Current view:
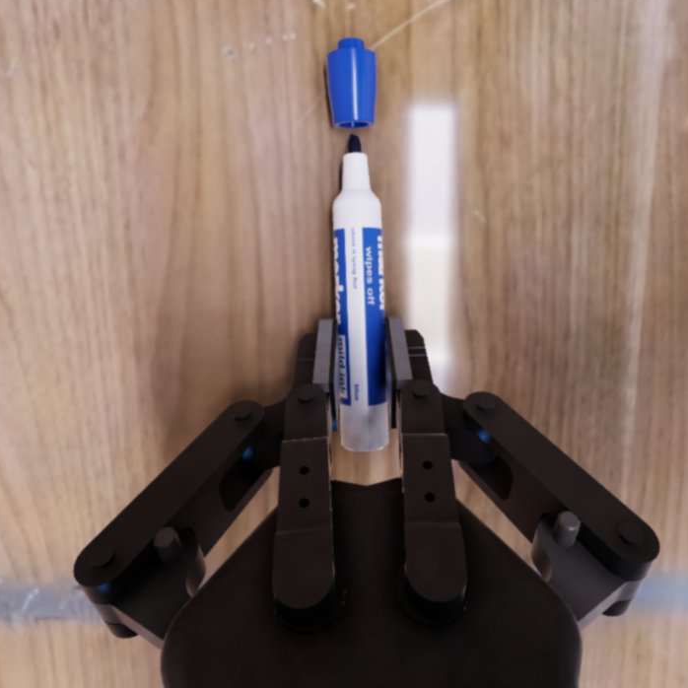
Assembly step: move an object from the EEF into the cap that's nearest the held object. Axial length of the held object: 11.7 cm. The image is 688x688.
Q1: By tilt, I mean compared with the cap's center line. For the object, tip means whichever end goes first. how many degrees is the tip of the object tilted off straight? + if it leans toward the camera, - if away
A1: -7.0°
